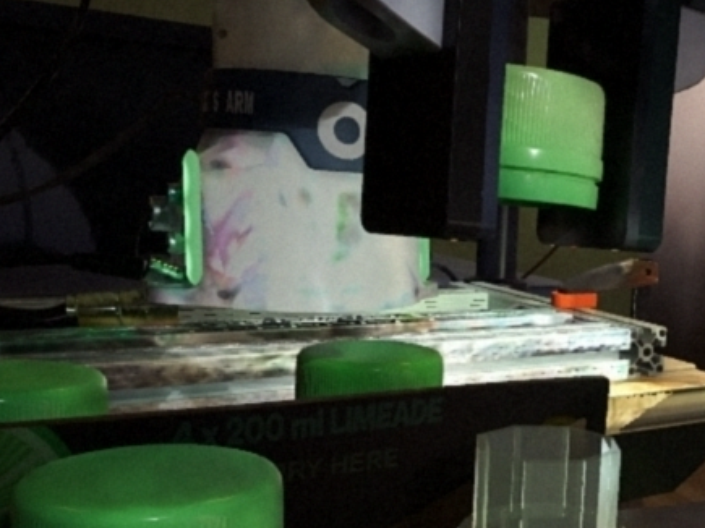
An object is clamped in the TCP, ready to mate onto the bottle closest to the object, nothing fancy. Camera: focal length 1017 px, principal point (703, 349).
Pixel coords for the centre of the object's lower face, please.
(509, 202)
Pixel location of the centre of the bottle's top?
(547, 442)
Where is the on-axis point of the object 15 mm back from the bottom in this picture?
(516, 97)
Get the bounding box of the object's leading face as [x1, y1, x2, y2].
[420, 193, 596, 210]
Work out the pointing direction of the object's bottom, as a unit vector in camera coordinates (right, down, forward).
[-0.08, 0.99, 0.09]
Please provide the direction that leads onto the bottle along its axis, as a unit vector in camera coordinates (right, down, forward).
[-0.08, 0.98, 0.17]
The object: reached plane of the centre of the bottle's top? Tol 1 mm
No
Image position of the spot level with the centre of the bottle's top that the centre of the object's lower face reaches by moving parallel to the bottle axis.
(499, 420)
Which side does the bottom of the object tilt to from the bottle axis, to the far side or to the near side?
Near side
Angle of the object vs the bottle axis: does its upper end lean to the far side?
Yes
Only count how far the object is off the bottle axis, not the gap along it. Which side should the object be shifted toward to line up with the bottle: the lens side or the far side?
the lens side
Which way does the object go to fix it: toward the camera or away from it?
Toward the camera, 11 mm.
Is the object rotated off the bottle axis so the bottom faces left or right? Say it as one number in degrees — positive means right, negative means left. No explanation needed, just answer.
-1
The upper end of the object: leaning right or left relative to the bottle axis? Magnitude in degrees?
Right, 1°
